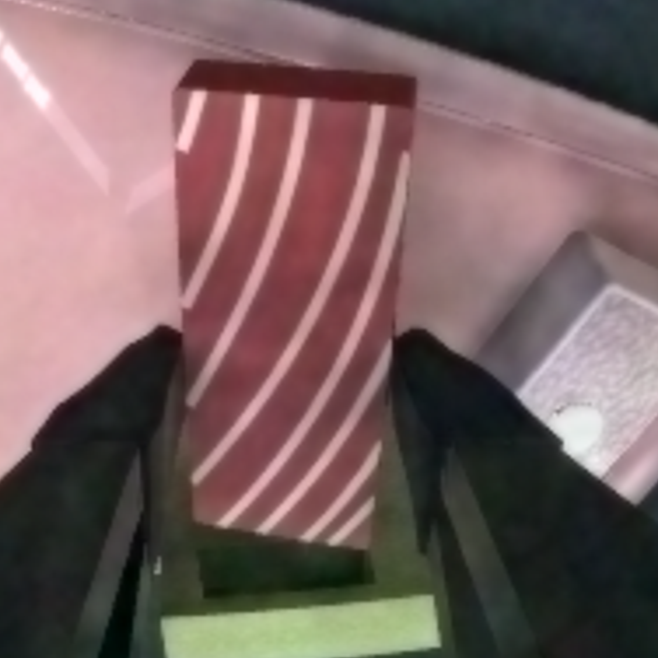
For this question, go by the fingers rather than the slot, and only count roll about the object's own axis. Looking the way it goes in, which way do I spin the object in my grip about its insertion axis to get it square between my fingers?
Counterclockwise
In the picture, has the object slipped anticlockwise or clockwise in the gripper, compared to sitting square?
clockwise
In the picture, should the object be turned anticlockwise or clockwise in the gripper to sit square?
anticlockwise
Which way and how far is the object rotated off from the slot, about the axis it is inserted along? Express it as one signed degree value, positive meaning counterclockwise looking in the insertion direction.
-16.1°
